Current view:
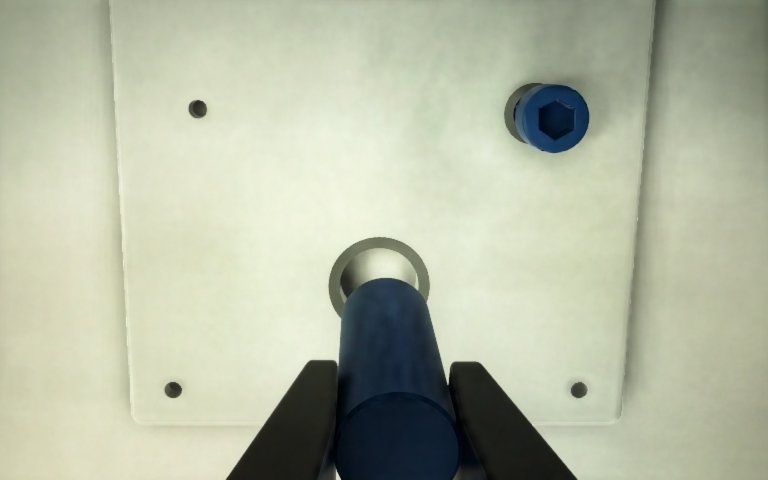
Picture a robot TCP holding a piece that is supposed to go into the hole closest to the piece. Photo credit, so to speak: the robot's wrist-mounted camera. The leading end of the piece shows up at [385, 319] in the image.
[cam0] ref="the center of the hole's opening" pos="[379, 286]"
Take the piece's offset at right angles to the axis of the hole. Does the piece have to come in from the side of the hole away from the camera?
No
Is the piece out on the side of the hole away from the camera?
No
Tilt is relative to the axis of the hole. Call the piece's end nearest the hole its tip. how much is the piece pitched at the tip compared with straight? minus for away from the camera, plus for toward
+2°
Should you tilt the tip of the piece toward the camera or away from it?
away
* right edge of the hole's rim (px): [418, 281]
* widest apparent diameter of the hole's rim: 79 px
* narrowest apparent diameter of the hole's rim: 75 px
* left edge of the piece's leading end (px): [341, 324]
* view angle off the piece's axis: 20°
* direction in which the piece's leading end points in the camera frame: [-0.03, -0.25, 0.97]
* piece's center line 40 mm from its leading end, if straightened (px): [396, 410]
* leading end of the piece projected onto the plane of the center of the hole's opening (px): [380, 278]
